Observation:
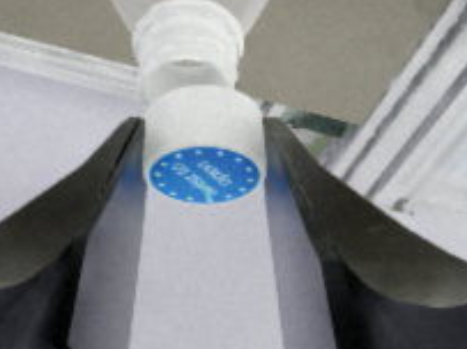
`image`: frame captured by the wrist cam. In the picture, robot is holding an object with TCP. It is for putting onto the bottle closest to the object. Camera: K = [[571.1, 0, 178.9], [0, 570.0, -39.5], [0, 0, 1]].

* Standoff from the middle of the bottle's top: 4.7 mm
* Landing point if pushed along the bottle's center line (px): (203, 107)
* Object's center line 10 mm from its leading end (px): (204, 156)
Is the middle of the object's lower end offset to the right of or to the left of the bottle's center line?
Right
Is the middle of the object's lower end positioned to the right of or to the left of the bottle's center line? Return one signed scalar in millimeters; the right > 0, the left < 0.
4.5
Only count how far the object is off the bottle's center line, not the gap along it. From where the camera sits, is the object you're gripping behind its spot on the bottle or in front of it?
Behind
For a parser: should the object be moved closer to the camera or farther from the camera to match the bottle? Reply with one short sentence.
It should be moved closer to the camera.
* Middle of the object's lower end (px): (203, 121)
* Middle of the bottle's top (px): (186, 92)
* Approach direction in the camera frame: [0.03, -0.52, 0.85]
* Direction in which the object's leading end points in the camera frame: [0.02, -0.65, 0.76]
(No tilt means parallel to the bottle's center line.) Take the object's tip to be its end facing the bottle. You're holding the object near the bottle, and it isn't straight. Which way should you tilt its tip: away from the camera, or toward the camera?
away
